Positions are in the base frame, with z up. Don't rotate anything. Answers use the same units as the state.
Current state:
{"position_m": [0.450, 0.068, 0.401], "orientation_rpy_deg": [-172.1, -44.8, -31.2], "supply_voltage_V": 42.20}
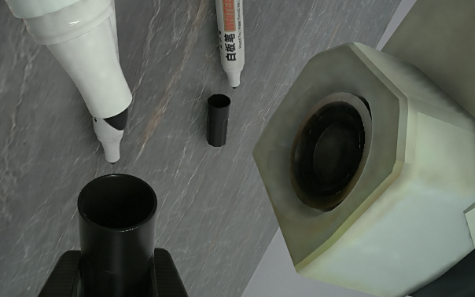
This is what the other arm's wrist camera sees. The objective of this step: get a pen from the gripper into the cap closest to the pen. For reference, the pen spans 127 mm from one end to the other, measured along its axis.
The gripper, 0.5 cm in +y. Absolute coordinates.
[0.450, 0.073, 0.401]
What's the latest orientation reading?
[-172.1, -44.8, -31.2]
